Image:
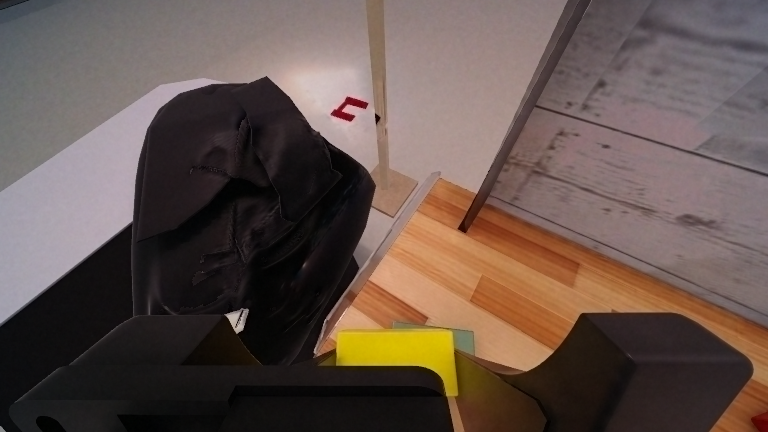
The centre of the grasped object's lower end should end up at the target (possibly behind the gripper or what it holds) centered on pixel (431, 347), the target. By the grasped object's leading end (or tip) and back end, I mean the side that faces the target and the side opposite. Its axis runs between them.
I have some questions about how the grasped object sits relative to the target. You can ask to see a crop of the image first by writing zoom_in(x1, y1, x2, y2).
zoom_in(280, 152, 560, 432)
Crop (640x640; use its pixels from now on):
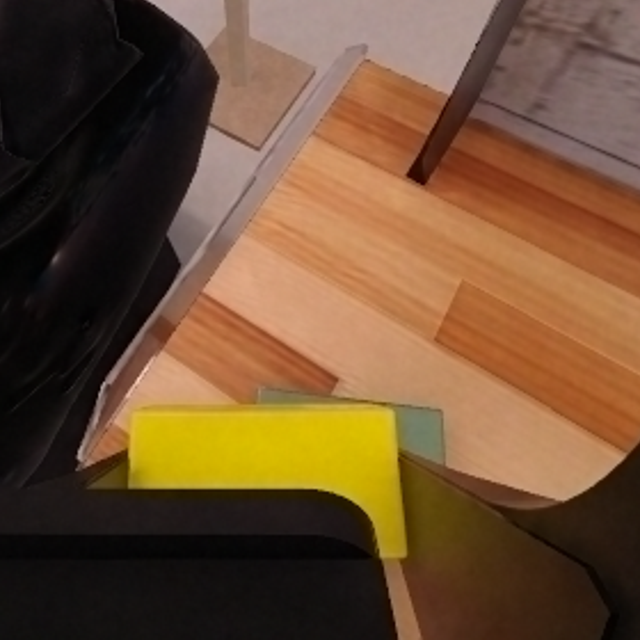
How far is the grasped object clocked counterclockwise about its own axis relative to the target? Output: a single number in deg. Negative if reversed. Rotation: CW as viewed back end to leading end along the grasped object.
7
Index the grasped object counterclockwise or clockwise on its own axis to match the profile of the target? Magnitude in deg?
7° clockwise
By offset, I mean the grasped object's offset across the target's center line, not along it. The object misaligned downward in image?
Yes
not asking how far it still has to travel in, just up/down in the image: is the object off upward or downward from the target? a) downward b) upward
a
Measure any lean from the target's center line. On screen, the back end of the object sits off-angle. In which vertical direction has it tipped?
Down
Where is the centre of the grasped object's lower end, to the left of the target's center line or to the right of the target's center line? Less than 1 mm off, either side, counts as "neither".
left
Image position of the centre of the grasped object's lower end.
x=261, y=464
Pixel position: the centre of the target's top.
x=347, y=447
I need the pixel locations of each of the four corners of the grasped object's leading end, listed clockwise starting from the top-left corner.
x=149, y=404, x=372, y=403, x=382, y=528, x=144, y=528
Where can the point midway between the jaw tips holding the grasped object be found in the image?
x=259, y=460
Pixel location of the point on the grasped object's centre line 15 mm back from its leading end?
x=262, y=472
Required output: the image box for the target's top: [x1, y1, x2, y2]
[245, 385, 450, 518]
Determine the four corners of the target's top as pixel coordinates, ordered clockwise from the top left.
x=255, y=385, x=444, y=408, x=450, y=518, x=245, y=489
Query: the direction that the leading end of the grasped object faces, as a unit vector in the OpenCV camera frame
[0.02, 0.37, 0.93]
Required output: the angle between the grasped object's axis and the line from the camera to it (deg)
7
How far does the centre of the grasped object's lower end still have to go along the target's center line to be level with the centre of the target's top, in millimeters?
Can't tell exactly from nearly end-on: probably 25 to 47 mm. A side view would help.
